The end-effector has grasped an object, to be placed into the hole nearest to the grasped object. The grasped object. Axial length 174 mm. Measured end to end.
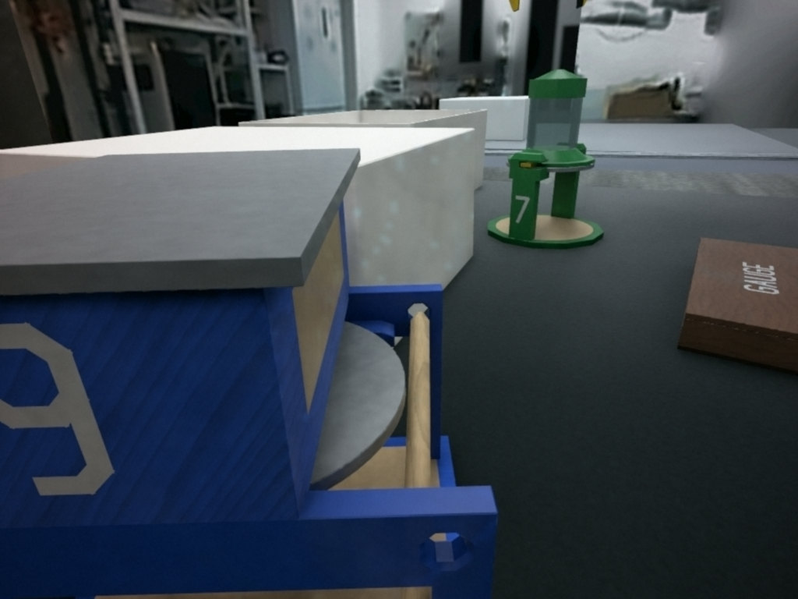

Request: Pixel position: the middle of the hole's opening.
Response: (418,314)
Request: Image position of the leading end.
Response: (420,314)
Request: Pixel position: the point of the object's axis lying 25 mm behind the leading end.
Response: (419,354)
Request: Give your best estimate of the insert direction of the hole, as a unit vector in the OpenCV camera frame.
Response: [-0.01, -0.42, 0.91]
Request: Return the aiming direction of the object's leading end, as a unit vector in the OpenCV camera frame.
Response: [0.04, -0.63, 0.78]
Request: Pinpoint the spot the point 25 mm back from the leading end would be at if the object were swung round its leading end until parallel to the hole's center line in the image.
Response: (423,342)
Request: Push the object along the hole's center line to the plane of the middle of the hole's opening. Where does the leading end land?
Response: (419,311)
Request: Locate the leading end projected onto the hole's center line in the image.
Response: (419,316)
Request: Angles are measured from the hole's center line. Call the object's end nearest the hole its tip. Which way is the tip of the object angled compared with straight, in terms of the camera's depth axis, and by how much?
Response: Toward the camera, 14°
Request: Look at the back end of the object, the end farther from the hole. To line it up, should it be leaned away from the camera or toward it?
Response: Toward it
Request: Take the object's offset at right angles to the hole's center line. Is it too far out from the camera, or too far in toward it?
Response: Too far in toward the camera, 1.2 mm.
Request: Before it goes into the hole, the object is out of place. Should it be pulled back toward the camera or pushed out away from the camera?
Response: Pushed out
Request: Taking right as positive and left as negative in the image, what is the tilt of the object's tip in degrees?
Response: 5°
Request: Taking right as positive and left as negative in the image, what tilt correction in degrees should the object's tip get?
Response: -5°
